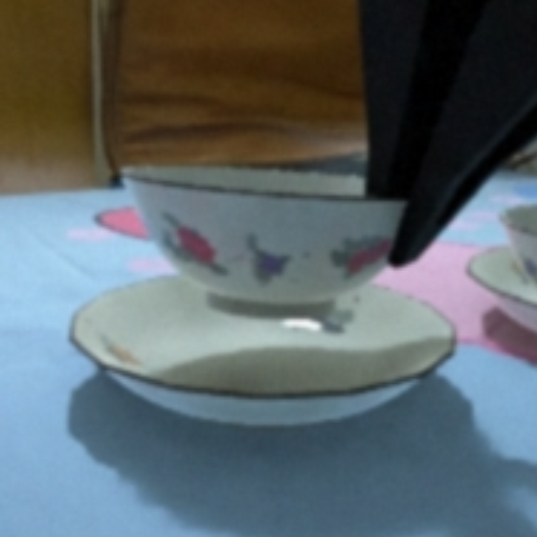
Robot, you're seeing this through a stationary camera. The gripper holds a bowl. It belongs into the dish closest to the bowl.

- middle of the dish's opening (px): x=265, y=318
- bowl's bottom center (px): x=270, y=304
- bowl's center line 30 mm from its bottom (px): x=277, y=204
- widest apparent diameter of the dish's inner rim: 373 px
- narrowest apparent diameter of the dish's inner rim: 119 px
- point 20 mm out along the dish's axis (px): x=267, y=254
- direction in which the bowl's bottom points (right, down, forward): [-0.07, 0.98, 0.21]
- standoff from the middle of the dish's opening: 5 mm
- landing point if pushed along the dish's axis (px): x=270, y=321
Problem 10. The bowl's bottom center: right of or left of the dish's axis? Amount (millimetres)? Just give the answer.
right, 1 mm
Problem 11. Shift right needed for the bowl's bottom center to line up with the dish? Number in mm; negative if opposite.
-1
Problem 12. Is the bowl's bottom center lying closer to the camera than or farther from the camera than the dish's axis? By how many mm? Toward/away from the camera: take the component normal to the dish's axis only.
Can't tell exactly from this view: probably between 7 mm closer and 5 mm farther. A closer look or another angle would help.
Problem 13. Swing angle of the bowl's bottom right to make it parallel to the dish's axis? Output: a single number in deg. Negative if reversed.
2
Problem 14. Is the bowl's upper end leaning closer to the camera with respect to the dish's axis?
no
